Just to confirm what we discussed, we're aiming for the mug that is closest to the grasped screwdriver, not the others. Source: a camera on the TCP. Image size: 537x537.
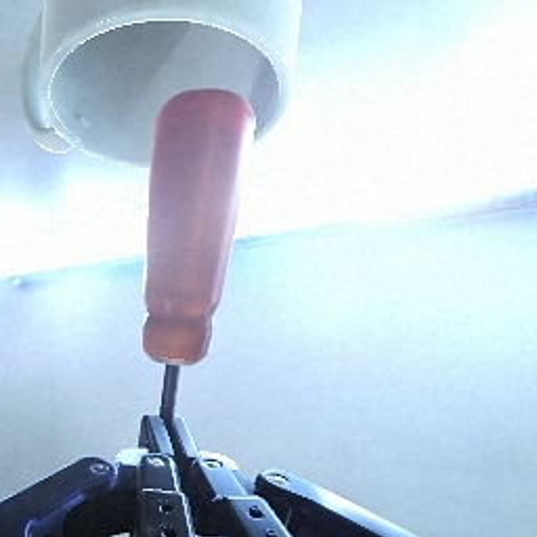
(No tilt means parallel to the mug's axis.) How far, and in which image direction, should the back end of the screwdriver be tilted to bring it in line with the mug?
2° to the right

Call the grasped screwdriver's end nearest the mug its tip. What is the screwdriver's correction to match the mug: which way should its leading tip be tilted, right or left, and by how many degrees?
Left, 2 degrees

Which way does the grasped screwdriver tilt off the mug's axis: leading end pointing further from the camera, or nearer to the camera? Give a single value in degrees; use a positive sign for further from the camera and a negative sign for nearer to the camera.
-9

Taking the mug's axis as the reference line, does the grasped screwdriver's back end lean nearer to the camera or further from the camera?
further

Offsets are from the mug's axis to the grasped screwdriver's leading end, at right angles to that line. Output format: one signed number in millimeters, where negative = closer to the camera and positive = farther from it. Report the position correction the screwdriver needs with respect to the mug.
16.2
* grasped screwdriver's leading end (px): x=205, y=108
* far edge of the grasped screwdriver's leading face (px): x=201, y=126
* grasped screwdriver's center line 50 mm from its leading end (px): x=185, y=264
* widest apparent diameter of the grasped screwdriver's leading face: 93 px
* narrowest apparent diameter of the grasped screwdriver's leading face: 40 px
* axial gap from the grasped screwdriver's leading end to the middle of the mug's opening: 7.8 mm
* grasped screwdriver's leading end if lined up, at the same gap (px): x=158, y=135
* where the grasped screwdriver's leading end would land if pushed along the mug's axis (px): x=207, y=83
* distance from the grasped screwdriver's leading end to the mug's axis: 22.6 mm
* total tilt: 9 degrees
